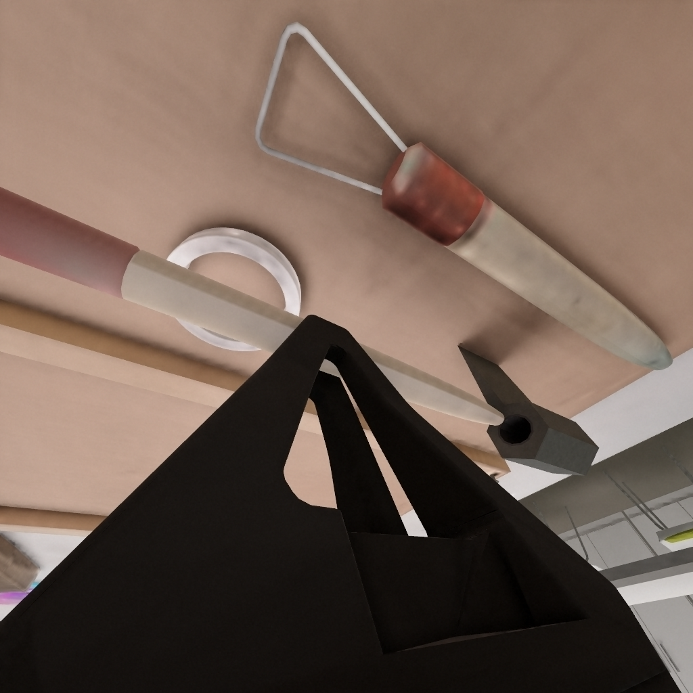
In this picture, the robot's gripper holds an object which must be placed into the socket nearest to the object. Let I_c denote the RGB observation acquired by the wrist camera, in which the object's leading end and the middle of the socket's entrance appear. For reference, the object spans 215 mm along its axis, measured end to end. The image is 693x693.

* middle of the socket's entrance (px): x=514, y=429
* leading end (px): x=498, y=419
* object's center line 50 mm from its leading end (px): x=424, y=390
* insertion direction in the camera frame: [0.86, 0.34, 0.38]
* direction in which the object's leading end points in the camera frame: [0.83, 0.35, 0.43]
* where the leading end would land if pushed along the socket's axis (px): x=502, y=420
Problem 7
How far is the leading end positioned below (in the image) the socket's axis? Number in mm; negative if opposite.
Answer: -1.8
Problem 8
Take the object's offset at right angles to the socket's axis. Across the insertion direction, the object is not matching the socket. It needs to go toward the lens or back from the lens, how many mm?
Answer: Toward the lens, 7.0 mm.
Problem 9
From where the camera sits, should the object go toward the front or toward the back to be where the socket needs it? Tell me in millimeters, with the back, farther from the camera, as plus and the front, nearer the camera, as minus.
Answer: -7.0 mm
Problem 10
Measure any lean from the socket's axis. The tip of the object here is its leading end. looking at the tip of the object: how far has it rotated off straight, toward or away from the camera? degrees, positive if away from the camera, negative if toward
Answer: +3°
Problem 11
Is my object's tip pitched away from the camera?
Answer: Yes.
